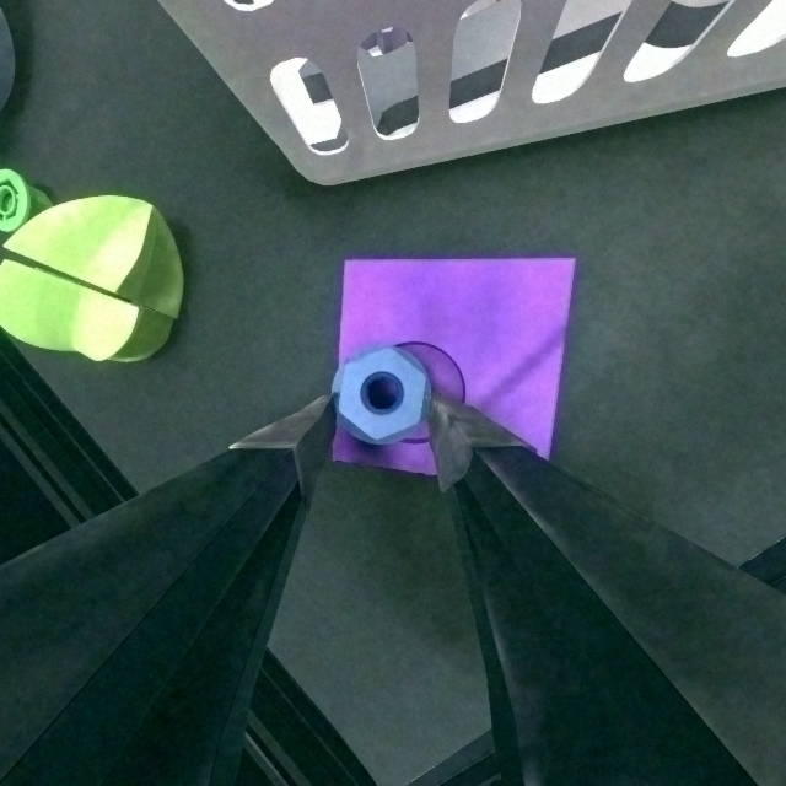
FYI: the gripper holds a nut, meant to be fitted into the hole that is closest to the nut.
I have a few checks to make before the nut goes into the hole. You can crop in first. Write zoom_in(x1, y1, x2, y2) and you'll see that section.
zoom_in(260, 280, 510, 530)
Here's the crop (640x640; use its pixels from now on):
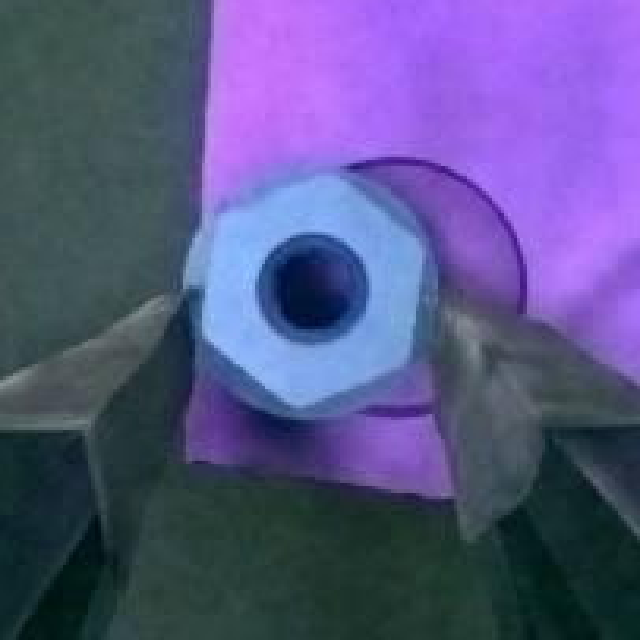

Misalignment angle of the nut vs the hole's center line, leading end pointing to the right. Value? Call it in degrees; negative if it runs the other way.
-13

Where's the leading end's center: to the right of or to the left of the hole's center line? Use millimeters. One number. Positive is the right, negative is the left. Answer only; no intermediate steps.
-9.6

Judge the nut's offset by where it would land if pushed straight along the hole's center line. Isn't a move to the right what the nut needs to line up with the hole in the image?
Yes

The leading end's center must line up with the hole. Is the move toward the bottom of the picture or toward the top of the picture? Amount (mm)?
Down, 0.2 mm

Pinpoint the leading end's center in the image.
(312, 291)

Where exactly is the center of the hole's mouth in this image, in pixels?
(390, 289)

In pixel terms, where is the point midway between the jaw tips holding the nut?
(309, 310)

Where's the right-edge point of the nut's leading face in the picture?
(437, 293)

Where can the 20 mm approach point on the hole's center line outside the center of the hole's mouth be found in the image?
(374, 300)

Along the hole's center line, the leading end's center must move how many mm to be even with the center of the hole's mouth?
Unclear when looking along the axis: roughly 1 to 12 mm. A look from the side would settle it.

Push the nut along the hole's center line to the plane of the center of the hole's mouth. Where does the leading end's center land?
(325, 287)

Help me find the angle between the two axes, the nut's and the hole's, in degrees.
14°
